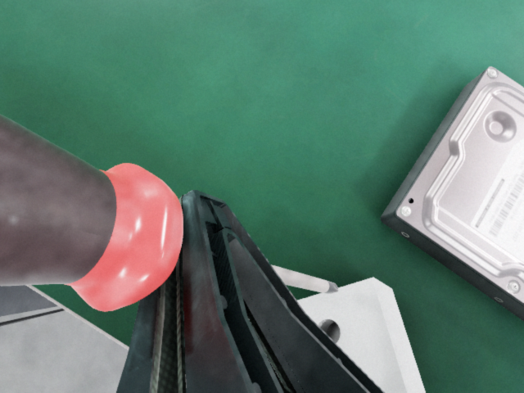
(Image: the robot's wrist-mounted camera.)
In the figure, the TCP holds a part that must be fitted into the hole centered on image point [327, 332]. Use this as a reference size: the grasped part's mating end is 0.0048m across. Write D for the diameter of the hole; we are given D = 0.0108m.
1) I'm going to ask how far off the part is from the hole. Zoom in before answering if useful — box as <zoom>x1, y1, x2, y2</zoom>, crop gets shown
<zoom>270, 200, 420, 350</zoom>
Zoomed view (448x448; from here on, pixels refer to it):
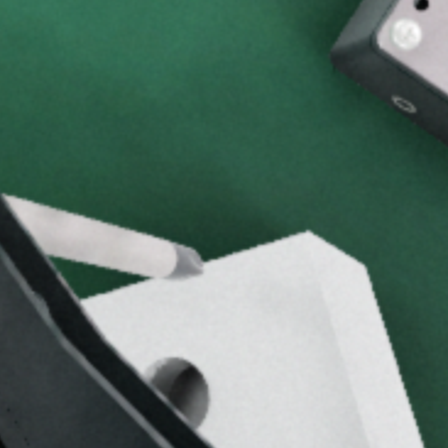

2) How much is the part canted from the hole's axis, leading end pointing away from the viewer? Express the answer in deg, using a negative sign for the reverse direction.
-1.9

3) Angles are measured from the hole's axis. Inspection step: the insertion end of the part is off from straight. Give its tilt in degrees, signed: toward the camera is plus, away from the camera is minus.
1.9°

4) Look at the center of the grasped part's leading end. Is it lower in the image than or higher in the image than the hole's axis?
Higher

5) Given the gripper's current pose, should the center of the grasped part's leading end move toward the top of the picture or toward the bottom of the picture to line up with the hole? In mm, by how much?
Down, 17.3 mm

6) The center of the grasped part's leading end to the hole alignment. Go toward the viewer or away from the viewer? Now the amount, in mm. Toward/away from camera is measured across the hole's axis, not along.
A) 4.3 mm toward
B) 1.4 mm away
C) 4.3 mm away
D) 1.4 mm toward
C

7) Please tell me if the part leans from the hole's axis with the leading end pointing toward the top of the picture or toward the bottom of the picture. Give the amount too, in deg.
Up, 2.4°

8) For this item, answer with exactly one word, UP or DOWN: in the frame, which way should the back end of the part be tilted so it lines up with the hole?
UP
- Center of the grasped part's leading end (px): (200, 269)
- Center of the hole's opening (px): (172, 396)
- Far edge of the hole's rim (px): (137, 385)
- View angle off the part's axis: 22.0°
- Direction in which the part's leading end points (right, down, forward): [0.51, 0.28, 0.81]
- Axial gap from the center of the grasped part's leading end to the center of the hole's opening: 12.2 mm
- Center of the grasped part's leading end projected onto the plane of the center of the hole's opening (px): (229, 281)
